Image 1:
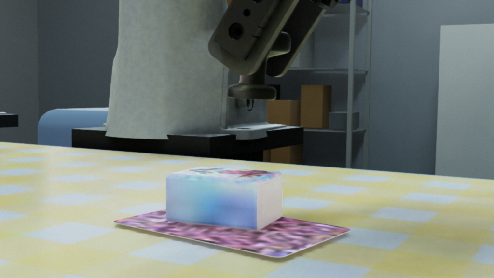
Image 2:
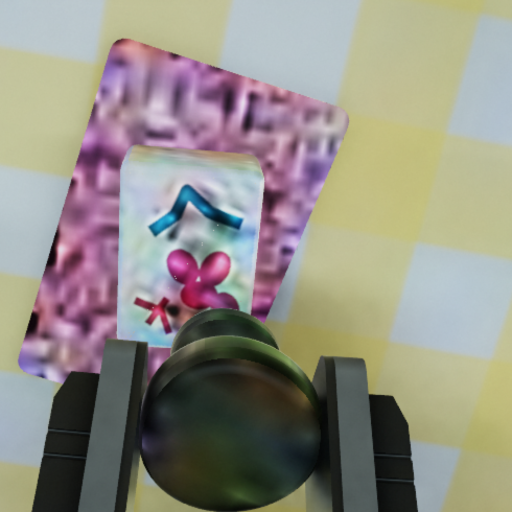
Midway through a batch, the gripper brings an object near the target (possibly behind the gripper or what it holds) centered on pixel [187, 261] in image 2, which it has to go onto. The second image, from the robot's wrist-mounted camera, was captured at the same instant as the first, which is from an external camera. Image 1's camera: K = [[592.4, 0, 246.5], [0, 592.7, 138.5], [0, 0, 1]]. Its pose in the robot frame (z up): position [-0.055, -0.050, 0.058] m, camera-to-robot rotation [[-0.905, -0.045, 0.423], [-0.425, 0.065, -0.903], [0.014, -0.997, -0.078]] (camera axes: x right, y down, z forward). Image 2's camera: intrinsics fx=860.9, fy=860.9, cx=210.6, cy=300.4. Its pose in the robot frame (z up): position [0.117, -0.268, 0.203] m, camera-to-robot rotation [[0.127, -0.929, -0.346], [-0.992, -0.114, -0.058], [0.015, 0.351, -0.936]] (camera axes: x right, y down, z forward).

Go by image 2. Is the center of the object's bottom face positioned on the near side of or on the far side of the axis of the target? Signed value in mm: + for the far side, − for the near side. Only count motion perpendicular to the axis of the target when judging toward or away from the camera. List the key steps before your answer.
Image 2: leading end at x=225, y=356, target at x=187, y=261
Image 1: leading end at x=251, y=98, target at x=225, y=172
Let g be the gap along the axis, d the offset away from image 2's camera, and s the offset to the right in image 2
s ≈ 7.2 mm
In image 2 it looks 17.6 mm out along the axis: 0.31 g + 0.95 d - 0.06 s = 17.6
In image 1 it looks 31.8 mm out along the axis: 0.99 g - 0.04 d + 0.13 s = 31.8
Solving: g = 31.5 mm, d = 8.7 mm
Answer: 8.7

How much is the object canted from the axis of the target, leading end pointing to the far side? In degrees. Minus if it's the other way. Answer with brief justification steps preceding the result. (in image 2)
Leading end at x=225, y=356
20 mm back along its center line: x=227, y=411
If it were straight, that would be at x=229, y=406
The difference has a component of 5.3 px to the far side
At about 5.37 px/mm, that's 5.3 / 5.37 = 1.0 mm
Its rear end leans asin(1.0 / 20) = 3° that way, so its leading end points to the near side
Answer: -3
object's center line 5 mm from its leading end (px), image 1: x=252, y=86
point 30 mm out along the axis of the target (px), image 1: x=226, y=101
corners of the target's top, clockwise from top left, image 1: x=164, y=173, x=197, y=165, x=284, y=171, x=260, y=180
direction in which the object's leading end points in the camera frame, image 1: [-0.06, 0.99, 0.11]
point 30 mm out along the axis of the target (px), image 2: x=185, y=311
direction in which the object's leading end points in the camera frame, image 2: [0.00, -0.40, 0.92]
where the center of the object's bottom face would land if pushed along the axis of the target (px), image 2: x=221, y=298
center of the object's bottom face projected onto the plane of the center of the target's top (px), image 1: x=250, y=171

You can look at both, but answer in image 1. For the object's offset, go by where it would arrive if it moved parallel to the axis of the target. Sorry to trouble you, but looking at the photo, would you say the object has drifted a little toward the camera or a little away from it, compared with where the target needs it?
away

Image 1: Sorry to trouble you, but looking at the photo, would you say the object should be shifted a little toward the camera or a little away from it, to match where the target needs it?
toward
